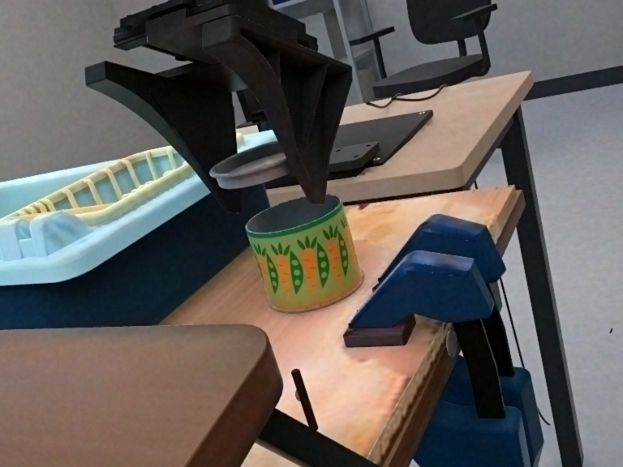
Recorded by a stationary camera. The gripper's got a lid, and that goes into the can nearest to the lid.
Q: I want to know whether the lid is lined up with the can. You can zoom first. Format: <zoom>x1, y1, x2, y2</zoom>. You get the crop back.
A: <zoom>140, 90, 360, 310</zoom>
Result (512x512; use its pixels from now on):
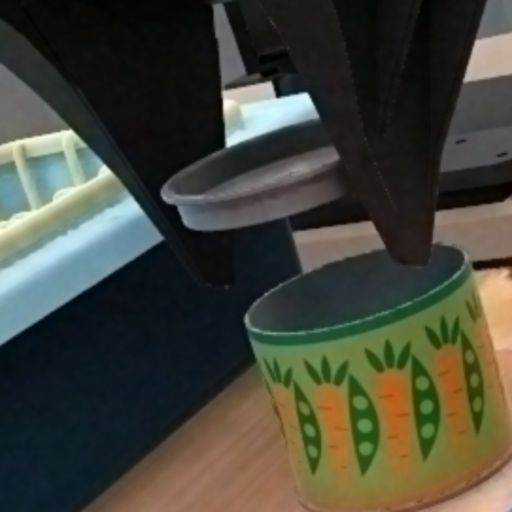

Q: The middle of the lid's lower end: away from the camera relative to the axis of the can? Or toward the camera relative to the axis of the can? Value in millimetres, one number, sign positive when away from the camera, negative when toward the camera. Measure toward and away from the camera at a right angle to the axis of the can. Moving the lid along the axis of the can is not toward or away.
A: -8.7

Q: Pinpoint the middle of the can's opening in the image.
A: (355, 286)

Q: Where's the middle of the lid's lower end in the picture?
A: (293, 186)

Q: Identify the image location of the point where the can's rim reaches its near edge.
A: (366, 318)

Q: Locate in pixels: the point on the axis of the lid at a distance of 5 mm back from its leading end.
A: (287, 168)

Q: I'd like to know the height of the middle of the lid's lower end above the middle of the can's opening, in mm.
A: 33.0 mm

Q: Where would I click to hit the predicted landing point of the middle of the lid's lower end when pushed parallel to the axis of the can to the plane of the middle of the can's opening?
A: (329, 303)

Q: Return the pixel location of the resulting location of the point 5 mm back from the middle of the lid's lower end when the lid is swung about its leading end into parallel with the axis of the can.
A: (287, 168)

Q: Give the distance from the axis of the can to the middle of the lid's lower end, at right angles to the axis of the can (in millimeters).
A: 11.9 mm
